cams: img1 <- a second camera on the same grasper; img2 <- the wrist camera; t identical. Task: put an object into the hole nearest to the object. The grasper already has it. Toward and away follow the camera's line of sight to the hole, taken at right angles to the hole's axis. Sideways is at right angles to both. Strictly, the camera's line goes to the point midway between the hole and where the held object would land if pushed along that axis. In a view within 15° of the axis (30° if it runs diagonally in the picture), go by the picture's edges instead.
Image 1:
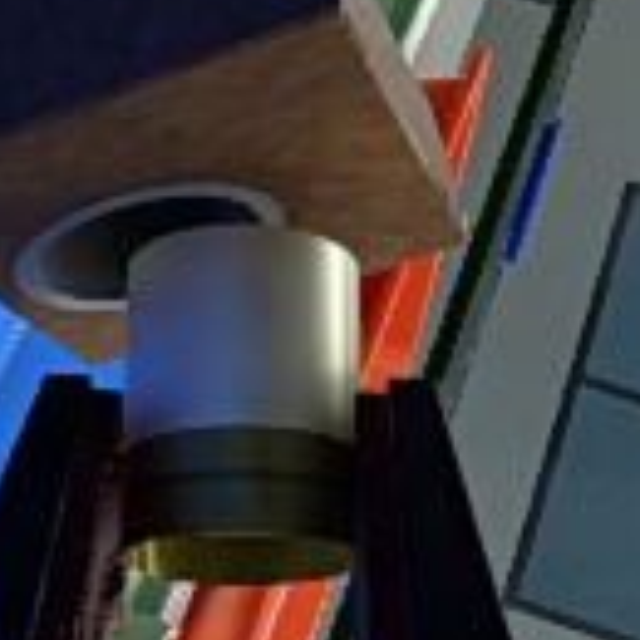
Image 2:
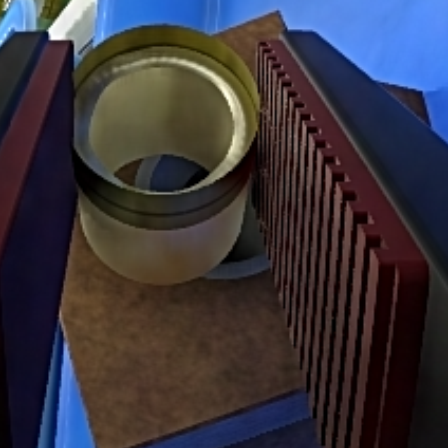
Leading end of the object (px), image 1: (242, 268)
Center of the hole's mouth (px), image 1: (150, 250)
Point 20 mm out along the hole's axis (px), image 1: (191, 427)
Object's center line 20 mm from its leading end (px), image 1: (242, 459)
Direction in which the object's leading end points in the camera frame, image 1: [0.01, -0.94, 0.35]
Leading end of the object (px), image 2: (161, 209)
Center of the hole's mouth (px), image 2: (227, 187)
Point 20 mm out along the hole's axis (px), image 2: (201, 126)
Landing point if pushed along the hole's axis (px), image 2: (171, 225)
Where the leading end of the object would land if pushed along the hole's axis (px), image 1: (228, 211)
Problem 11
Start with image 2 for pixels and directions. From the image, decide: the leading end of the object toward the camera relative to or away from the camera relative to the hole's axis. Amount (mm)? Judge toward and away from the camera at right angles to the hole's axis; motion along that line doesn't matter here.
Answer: Toward, 1.6 mm
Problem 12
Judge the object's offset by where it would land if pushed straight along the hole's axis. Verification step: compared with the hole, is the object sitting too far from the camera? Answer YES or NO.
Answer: NO
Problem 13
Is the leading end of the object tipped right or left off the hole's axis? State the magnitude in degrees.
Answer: Left, 12 degrees
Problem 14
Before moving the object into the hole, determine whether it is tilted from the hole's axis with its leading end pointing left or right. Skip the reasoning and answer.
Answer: Left
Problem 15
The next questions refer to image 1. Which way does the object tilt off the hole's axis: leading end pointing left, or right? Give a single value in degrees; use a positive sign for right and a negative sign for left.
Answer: 13
